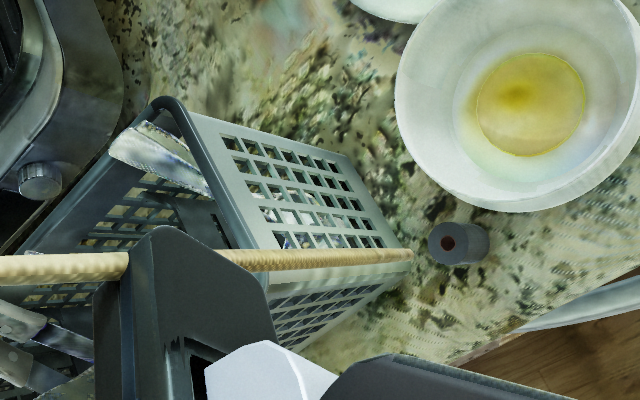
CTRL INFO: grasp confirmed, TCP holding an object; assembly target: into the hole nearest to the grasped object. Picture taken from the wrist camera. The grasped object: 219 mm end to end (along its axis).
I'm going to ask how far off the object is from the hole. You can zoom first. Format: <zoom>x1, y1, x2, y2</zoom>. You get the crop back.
<zoom>350, 190, 460, 300</zoom>
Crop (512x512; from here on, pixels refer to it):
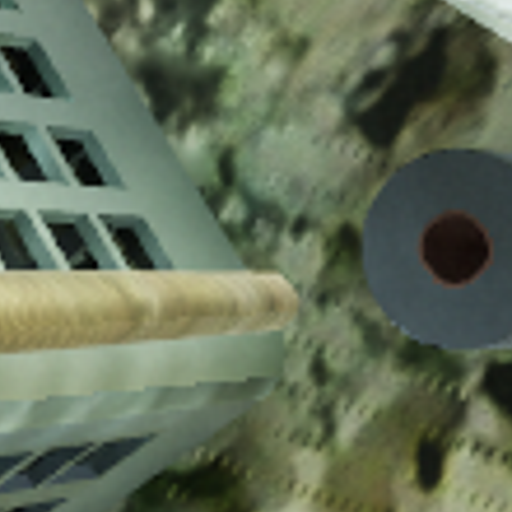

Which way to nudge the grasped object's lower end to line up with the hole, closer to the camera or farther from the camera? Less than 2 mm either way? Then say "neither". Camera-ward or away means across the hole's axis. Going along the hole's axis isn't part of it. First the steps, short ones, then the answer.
Leading end at (272,301), hole at (455,249)
Gap along the axis ≈ 30.2 mm
Pushed straight in, it lands at (390,297)
Its miss has a component of 66.4 px farther from the camera
Scale that way ≈ 9.14 px/mm
Offset = 66.4 / 9.14 = 7.3 mm
So: Closer

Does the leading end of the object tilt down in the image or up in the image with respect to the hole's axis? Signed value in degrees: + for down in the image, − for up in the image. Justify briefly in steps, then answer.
Leading end at (272,301)
50 mm back along its center line: (145,306)
If it were straight, that would be at (16,310)
The difference has a component of 2.6 px up in the image
At about 12.66 px/mm, that's 2.6 / 12.66 = 0.2 mm
Its tail end leans asin(0.2 / 50) = 0° that way
So: 0

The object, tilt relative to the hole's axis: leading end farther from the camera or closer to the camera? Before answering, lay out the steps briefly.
Leading end at (272,301)
50 mm back along its center line: (145,306)
If it were straight, that would be at (16,310)
The difference has a component of 121.6 px closer to the camera
At about 11.17 px/mm, that's 121.6 / 11.17 = 10.9 mm
Its tail end leans asin(10.9 / 50) = 13° that way, so its leading end points farther from the camera
So: Farther

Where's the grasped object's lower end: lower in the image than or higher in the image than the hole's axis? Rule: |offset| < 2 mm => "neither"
Lower
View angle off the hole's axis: 20°
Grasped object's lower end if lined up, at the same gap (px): (341,248)
